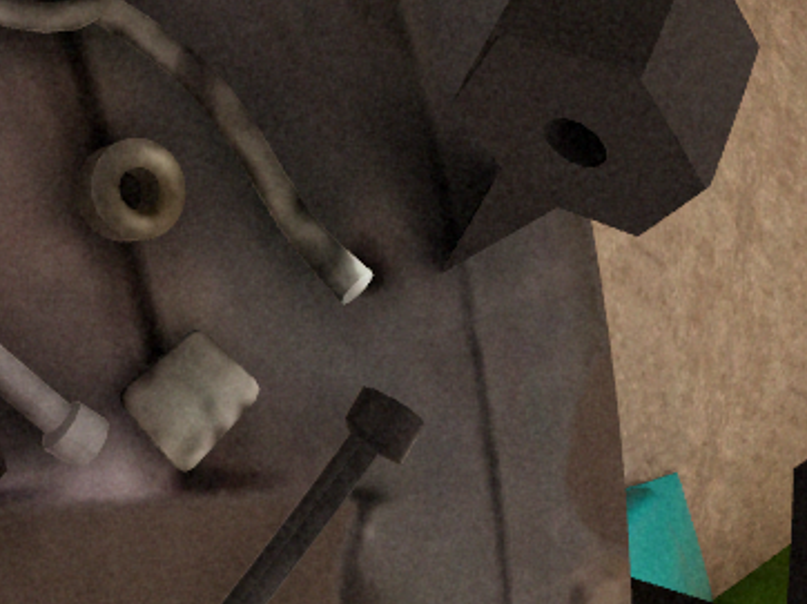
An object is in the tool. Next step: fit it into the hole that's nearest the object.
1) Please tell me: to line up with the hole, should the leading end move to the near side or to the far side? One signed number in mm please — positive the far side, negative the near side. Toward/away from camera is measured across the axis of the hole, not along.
5.4
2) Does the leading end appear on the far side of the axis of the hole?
No
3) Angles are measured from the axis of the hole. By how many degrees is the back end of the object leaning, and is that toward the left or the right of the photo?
4°, toward the left.
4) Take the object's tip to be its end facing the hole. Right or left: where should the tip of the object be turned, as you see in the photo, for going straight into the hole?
left
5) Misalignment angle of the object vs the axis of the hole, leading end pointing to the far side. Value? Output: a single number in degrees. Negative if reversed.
-5
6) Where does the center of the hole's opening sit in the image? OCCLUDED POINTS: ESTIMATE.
(575, 143)
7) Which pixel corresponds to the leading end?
(395, 403)
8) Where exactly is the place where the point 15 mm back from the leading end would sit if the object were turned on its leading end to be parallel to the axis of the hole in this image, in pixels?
(319, 528)
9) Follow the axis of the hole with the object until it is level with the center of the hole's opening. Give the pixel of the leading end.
(558, 104)
